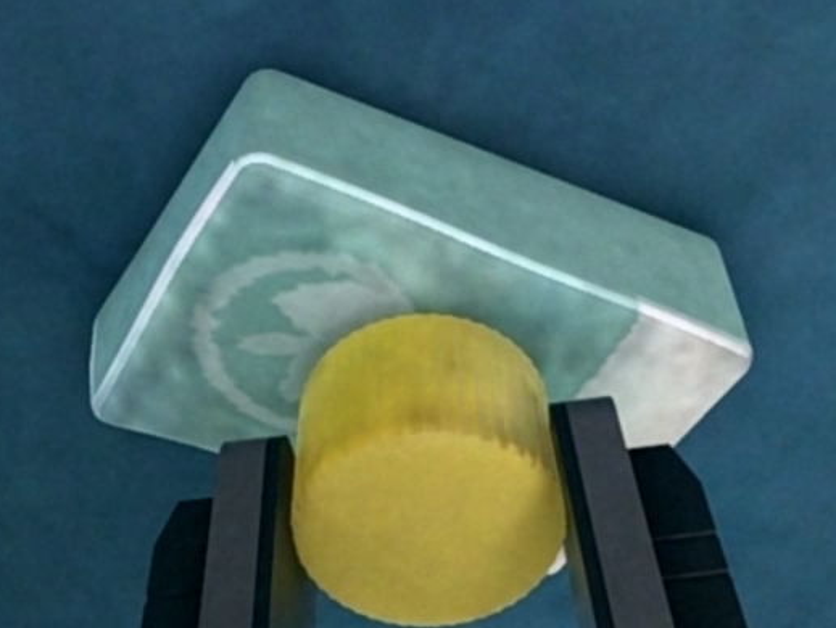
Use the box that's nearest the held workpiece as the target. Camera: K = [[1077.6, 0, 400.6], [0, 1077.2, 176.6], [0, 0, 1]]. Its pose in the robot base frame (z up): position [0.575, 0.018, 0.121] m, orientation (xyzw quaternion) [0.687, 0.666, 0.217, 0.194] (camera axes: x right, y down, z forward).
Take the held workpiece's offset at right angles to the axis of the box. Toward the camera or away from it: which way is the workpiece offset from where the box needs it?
Toward
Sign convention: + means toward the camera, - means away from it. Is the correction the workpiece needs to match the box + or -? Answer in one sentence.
The correction is -.
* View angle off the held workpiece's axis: 41°
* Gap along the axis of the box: 6.2 mm
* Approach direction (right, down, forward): [-0.04, -0.56, 0.83]
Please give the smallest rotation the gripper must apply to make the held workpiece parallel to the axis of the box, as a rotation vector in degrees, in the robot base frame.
[-1, 6, 0]
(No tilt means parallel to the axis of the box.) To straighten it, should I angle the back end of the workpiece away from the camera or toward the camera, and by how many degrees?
Away from the camera, 6 degrees
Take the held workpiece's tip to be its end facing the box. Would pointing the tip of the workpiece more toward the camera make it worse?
No
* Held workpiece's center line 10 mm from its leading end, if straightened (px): (428, 478)
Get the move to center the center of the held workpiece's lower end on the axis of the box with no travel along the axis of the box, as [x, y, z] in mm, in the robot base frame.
[4.1, 0.1, 0.0]
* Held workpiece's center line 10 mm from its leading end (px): (426, 472)
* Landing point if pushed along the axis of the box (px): (420, 376)
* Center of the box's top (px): (421, 400)
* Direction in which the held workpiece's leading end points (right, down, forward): [-0.01, -0.47, 0.88]
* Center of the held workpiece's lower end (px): (423, 413)
